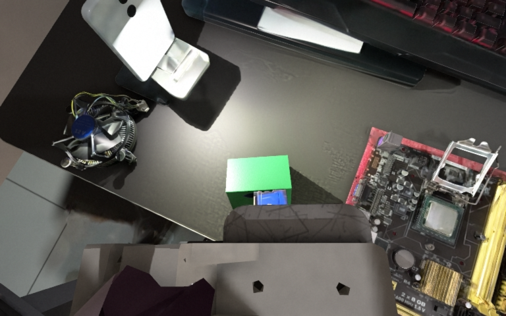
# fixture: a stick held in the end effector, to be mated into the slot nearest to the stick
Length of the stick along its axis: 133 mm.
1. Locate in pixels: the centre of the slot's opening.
[260, 195]

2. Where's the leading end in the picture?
[269, 191]

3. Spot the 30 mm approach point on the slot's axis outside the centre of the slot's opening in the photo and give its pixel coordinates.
[261, 221]

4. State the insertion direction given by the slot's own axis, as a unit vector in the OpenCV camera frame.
[-0.01, -0.80, 0.60]

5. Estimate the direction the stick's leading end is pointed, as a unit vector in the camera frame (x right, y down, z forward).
[0.01, -0.63, 0.78]

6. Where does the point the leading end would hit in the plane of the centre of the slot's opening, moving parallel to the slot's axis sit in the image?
[269, 188]

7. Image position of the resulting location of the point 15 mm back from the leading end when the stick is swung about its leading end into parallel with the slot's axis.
[270, 204]

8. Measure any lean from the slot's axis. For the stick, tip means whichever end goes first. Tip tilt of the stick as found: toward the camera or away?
As found, the tip is tilted 14° away from the camera.

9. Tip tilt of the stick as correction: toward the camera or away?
As correction, the tip should be tilted 14° toward the camera.

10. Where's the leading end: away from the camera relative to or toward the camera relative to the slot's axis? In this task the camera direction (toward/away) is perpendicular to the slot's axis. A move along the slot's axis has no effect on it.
Toward
